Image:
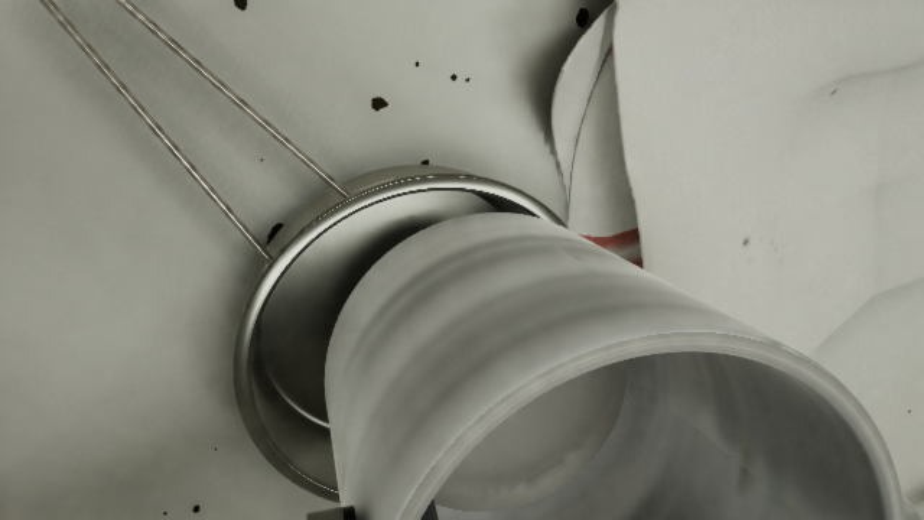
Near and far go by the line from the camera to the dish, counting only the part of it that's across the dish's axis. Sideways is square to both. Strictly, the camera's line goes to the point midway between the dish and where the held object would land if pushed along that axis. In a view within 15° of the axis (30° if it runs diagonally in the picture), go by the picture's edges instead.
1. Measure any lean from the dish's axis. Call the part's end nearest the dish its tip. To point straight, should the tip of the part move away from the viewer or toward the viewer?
toward

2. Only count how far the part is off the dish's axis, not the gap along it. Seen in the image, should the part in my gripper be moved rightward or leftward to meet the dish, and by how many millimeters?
Leftward, 10.5 mm

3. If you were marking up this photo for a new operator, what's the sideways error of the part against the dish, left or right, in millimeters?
Right, 10.5 mm

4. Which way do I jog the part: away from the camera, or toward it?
toward
